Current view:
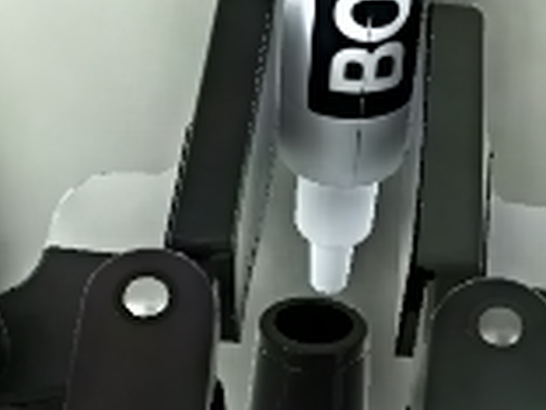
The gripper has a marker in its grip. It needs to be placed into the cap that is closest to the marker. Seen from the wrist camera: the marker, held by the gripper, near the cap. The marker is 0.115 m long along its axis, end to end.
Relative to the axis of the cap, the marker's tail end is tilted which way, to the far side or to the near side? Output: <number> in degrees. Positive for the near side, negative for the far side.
13

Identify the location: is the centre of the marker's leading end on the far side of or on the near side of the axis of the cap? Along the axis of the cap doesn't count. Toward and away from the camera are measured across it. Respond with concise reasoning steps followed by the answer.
Leading end at (328,285), cap at (313,323)
Gap along the axis ≈ 2.9 mm
Pushed straight in, it lands at (326,302)
Its miss has a component of 21.6 px to the far side
Scale that way ≈ 3.65 px/mm
Offset = 21.6 / 3.65 = 5.9 mm
Answer: far side

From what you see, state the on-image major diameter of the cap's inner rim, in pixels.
78

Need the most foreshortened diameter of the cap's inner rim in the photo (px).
41

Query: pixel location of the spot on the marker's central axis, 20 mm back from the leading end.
(338,175)

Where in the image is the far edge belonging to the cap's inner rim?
(315,303)

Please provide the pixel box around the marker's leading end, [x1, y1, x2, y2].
[309, 273, 346, 298]

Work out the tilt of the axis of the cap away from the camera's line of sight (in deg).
58

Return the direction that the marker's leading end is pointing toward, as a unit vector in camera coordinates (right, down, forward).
[-0.08, 0.87, 0.48]
